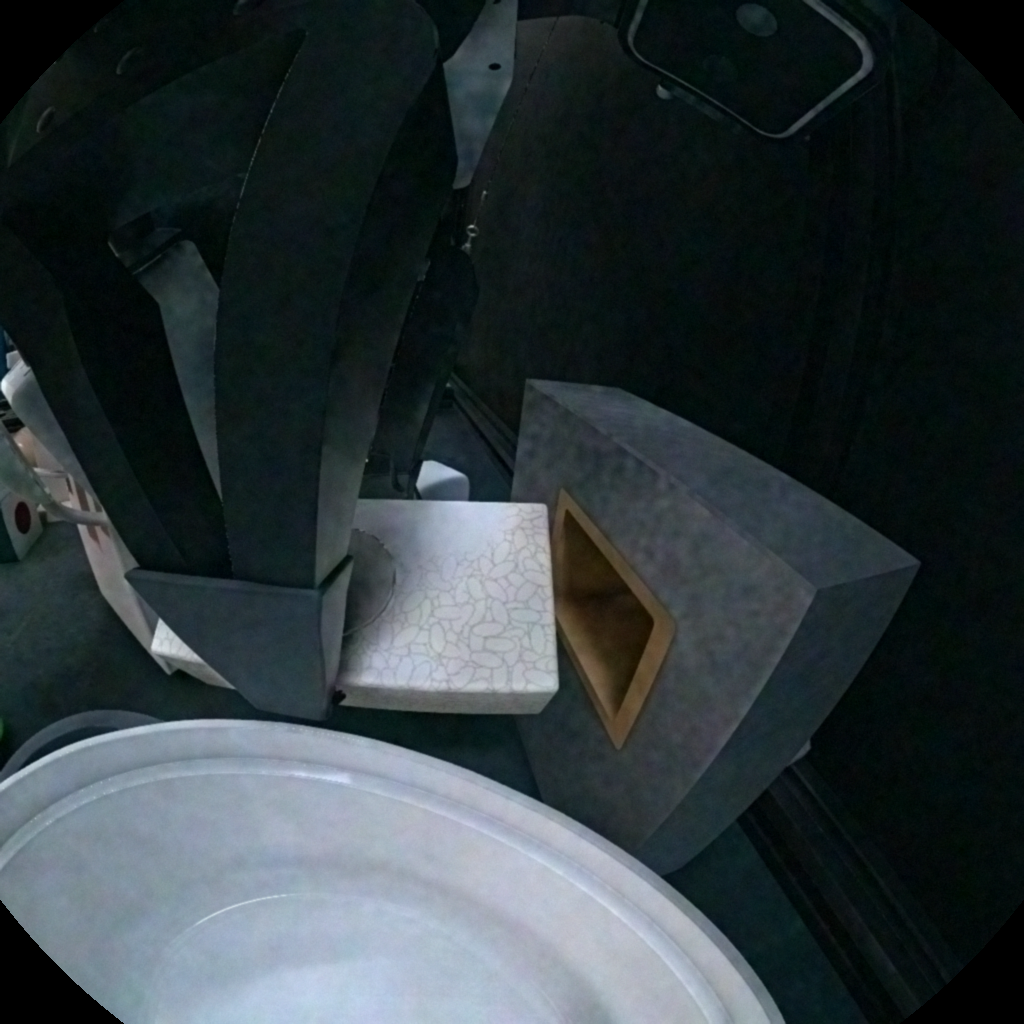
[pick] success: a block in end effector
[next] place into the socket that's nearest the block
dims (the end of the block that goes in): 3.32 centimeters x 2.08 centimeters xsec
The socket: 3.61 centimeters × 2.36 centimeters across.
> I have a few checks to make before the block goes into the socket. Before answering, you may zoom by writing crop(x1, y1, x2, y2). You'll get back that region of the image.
crop(130, 330, 650, 850)
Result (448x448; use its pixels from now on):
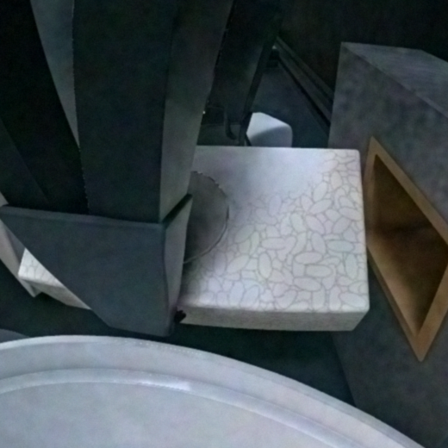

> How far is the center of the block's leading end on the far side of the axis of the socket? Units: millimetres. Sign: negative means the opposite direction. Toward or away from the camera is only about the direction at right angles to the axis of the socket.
0

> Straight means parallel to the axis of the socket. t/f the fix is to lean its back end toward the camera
true

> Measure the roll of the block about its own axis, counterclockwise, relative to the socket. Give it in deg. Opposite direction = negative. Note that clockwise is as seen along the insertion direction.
-28

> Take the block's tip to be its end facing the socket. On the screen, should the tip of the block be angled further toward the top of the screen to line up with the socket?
Yes
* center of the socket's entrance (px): (395, 240)
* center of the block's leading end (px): (357, 243)
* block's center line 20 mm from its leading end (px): (259, 241)
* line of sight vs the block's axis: 82°
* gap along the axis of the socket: 9 mm
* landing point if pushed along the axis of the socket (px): (395, 239)
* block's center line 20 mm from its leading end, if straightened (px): (259, 249)
